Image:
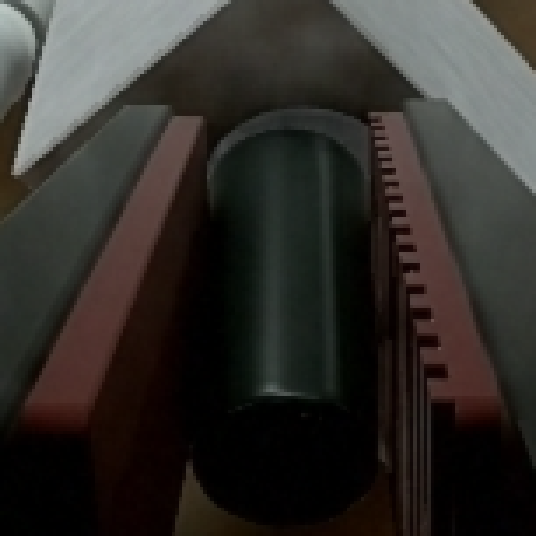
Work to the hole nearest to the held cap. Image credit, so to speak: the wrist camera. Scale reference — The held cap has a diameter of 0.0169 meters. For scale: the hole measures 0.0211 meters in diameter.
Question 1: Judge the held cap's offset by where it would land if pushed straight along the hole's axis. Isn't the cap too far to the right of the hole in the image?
No

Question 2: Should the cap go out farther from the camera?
Yes

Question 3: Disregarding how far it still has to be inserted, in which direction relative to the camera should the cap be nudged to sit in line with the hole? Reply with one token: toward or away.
away

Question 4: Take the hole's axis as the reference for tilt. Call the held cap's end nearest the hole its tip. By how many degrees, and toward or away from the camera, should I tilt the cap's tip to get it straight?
2 degrees, toward the camera.
